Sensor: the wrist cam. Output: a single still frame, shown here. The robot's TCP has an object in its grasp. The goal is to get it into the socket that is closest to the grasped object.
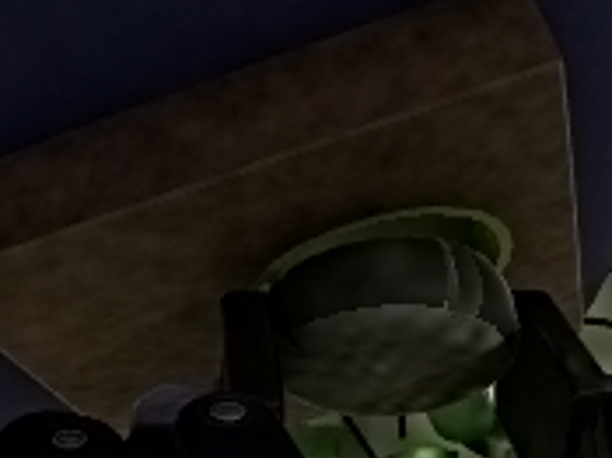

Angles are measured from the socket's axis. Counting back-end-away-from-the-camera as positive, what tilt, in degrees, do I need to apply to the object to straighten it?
7 degrees
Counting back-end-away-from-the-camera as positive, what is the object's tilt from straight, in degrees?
-7 degrees
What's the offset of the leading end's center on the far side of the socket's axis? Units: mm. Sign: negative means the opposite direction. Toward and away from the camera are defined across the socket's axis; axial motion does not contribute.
-4.4
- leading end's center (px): (382, 290)
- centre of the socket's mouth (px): (380, 281)
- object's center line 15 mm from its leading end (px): (390, 371)
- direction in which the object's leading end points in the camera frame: [0.00, -0.79, 0.62]
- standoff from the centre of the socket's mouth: 4.0 mm
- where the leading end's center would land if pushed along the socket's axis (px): (376, 269)
